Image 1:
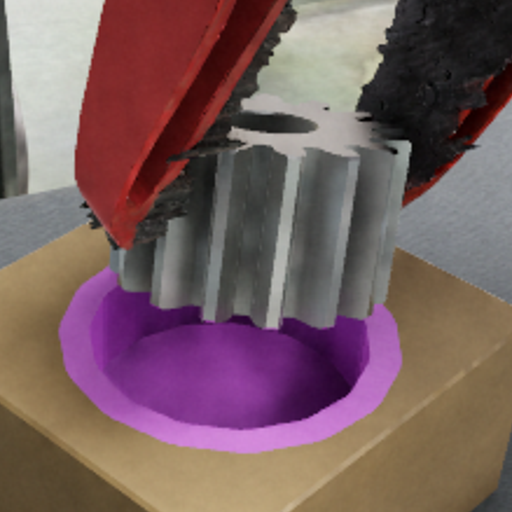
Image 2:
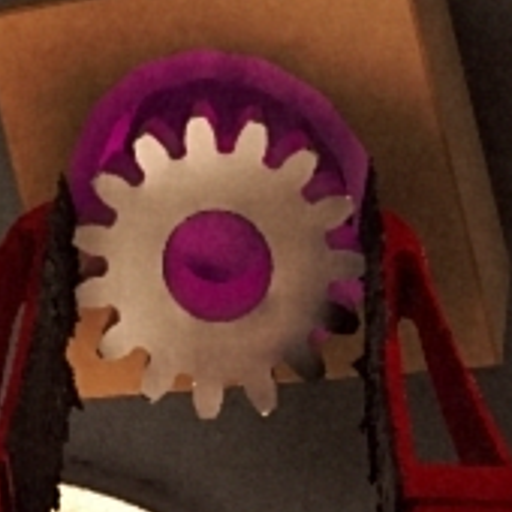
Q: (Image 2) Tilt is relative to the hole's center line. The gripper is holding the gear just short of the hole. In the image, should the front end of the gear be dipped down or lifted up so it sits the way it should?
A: up

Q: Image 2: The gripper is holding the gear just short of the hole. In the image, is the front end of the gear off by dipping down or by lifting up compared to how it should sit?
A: down

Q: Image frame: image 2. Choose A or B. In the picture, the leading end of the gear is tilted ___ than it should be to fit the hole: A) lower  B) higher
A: A

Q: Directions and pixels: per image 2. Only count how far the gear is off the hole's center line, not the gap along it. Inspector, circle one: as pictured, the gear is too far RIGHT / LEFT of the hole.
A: Right

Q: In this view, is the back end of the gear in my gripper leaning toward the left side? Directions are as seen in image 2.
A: No

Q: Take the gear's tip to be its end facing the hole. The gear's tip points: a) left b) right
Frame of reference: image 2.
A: a
